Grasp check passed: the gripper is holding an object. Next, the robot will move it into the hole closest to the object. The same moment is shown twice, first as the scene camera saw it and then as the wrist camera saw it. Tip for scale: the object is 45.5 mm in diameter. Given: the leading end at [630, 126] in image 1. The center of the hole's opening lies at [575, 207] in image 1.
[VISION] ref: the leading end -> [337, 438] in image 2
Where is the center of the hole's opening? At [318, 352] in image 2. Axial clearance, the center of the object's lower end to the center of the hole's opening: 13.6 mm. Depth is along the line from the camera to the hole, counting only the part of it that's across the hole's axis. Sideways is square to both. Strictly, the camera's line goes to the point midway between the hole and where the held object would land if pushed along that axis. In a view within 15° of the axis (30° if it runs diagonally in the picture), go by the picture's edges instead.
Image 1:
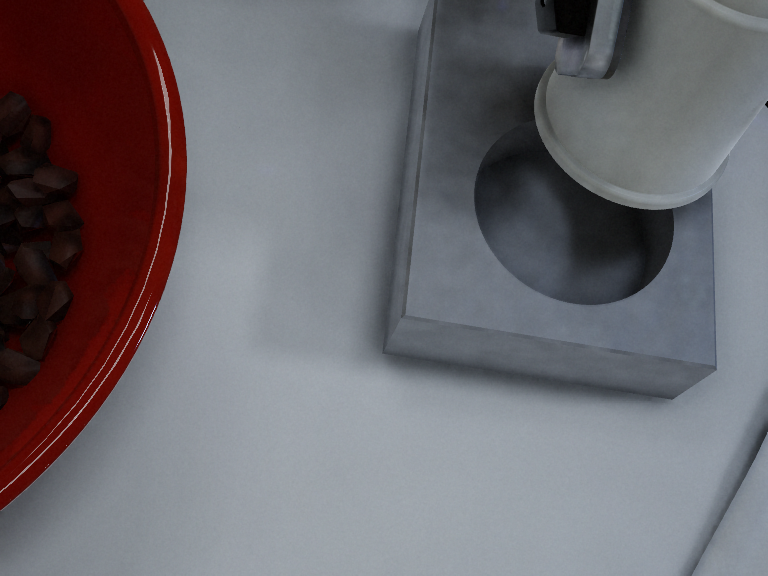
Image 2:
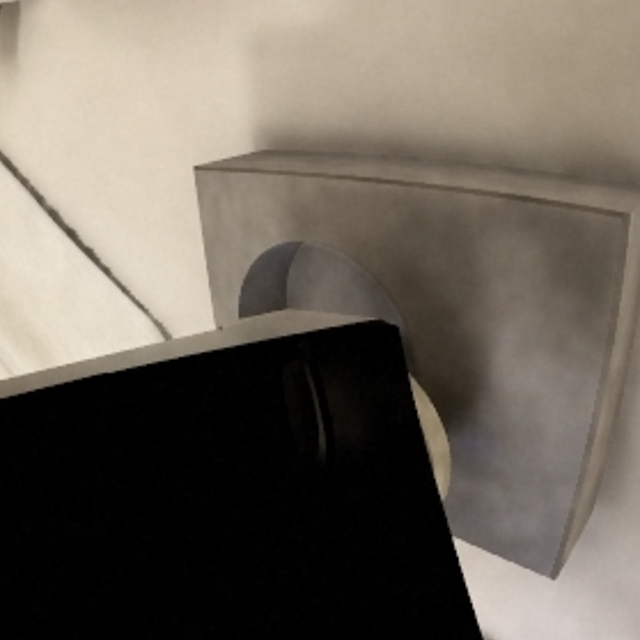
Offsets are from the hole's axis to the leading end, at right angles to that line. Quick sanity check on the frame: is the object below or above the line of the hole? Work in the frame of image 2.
Below

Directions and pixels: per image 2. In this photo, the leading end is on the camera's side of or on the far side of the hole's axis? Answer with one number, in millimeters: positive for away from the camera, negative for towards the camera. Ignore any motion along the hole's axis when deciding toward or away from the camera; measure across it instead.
-6.1

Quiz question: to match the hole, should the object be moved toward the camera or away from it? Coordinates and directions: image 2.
Away from it

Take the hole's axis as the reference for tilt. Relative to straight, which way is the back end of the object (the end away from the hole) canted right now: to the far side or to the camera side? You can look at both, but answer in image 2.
Camera side

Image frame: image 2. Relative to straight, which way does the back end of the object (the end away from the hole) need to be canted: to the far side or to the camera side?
Far side

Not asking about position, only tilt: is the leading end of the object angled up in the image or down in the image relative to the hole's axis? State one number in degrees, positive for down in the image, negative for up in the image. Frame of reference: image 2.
-5

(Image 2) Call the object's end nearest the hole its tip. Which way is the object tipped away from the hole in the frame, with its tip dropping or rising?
rising
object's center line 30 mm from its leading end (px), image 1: [688, 33]
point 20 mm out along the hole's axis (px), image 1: [607, 165]
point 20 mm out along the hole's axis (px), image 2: [250, 393]
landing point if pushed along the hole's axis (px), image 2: [379, 405]
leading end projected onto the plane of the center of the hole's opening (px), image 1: [608, 155]
